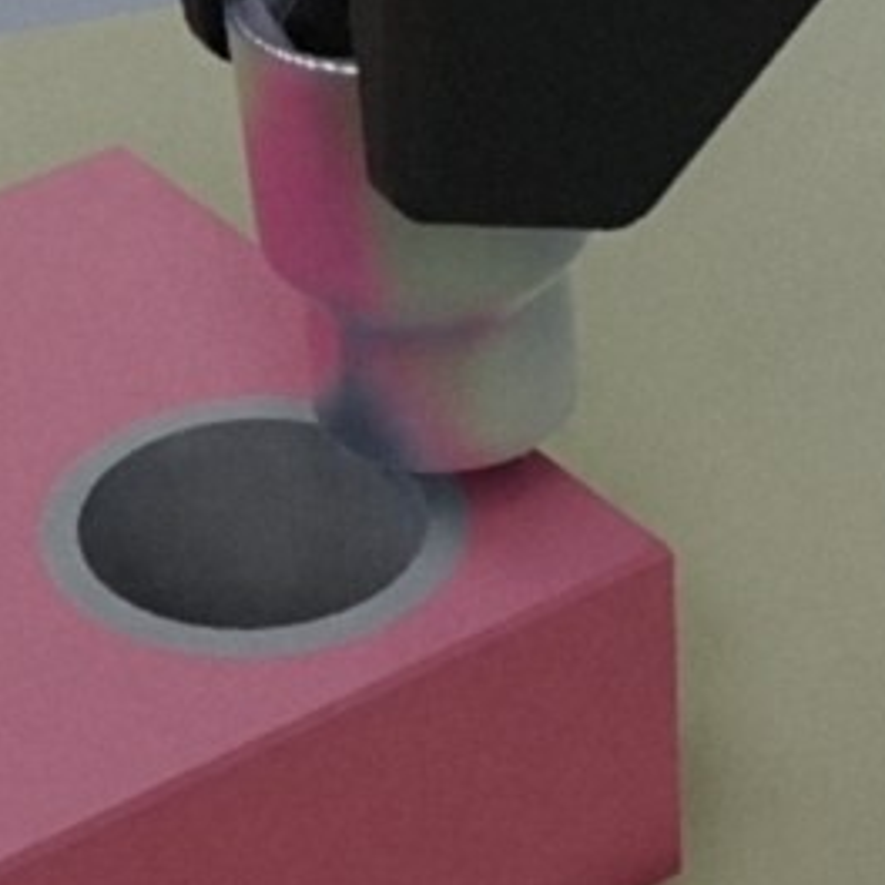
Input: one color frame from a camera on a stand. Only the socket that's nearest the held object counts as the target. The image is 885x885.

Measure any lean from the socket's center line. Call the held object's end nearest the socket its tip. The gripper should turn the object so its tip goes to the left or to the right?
So the tip goes to the left.
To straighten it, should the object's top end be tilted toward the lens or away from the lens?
Away from the lens, 2 degrees.
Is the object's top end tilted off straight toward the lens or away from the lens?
Toward the lens, 2 degrees.
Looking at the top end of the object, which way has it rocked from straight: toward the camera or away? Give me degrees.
Toward the camera, 2°
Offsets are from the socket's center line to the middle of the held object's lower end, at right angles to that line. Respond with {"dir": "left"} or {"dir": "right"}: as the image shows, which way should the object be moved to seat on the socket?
{"dir": "left"}
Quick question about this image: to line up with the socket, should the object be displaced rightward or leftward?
It should be displaced leftward.
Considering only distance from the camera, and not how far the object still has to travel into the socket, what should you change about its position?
Move it closer to the camera
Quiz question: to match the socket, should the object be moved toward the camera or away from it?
Toward it
